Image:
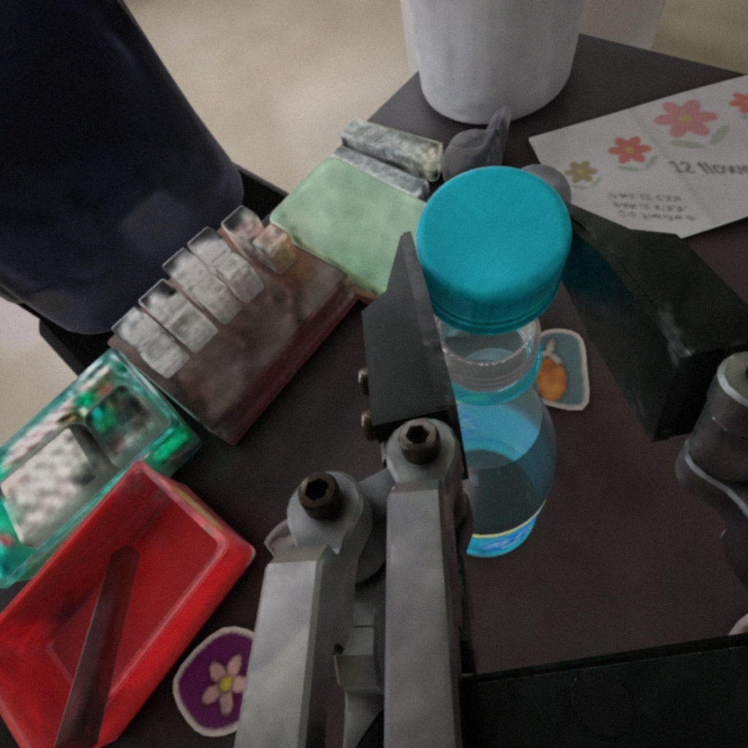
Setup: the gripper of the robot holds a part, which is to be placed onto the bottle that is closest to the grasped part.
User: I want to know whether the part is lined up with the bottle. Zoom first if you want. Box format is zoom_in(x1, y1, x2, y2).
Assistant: zoom_in(360, 130, 600, 370)
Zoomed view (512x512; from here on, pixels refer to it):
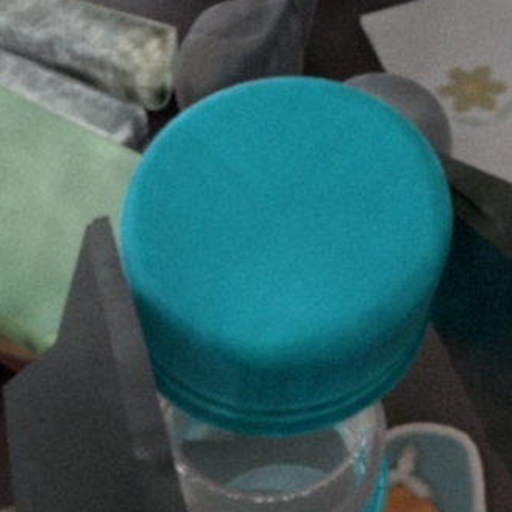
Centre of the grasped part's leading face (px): x=270, y=297
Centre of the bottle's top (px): x=264, y=409
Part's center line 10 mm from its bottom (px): x=277, y=249
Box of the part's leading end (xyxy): [119, 164, 429, 439]
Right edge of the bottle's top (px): x=381, y=411
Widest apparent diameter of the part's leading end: 310 px
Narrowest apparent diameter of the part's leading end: 274 px
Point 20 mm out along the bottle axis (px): x=268, y=297
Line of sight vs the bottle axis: 31.2 deg
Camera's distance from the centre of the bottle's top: 11.4 cm
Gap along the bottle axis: 8 mm
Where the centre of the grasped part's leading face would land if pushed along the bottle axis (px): x=269, y=339

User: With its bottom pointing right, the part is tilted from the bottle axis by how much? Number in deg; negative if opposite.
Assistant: -2.5

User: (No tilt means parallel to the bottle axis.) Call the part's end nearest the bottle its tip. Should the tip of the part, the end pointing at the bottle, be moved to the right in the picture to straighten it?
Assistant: Yes

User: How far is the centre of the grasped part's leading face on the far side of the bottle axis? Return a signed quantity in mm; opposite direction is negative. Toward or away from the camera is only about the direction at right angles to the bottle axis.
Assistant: +9

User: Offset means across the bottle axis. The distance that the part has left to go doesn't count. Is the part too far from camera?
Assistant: Yes

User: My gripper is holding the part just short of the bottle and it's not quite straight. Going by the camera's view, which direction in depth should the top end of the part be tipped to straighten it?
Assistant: Away from the camera

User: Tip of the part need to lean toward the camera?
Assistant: Yes
